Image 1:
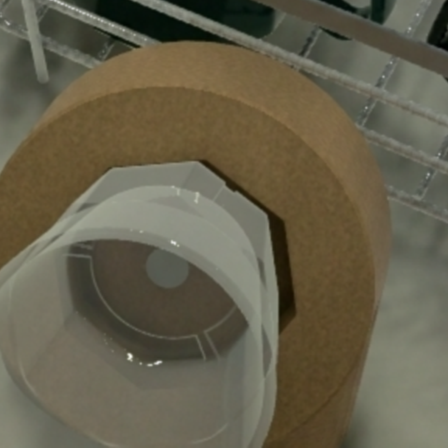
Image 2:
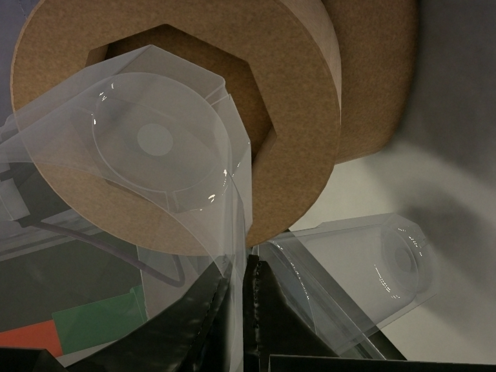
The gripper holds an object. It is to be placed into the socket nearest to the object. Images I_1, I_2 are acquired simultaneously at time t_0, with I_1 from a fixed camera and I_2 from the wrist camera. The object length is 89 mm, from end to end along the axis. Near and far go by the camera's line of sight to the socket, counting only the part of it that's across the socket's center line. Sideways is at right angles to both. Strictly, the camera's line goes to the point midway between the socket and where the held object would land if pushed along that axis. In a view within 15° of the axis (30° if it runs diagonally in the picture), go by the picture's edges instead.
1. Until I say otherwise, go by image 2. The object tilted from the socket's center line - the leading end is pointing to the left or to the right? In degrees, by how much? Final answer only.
1° left

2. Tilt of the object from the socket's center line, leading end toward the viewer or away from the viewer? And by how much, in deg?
1° away

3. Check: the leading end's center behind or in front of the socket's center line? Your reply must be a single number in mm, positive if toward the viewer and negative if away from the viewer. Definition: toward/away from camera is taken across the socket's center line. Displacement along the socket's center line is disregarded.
-3.9

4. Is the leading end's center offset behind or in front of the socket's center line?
behind
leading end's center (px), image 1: (169, 263)
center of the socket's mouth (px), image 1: (173, 276)
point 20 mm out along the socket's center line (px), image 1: (161, 299)
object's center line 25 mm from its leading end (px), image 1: (155, 293)
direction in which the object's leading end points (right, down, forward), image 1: [0.18, -0.29, 0.94]
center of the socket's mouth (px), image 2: (171, 127)
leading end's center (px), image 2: (157, 134)
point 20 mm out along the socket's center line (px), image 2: (157, 156)
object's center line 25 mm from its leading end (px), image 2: (138, 171)
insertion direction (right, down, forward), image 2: [0.13, -0.55, 0.83]
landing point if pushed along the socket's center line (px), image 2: (159, 131)
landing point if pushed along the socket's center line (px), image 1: (170, 260)

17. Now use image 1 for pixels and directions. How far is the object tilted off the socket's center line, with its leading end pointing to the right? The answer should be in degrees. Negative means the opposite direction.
-1
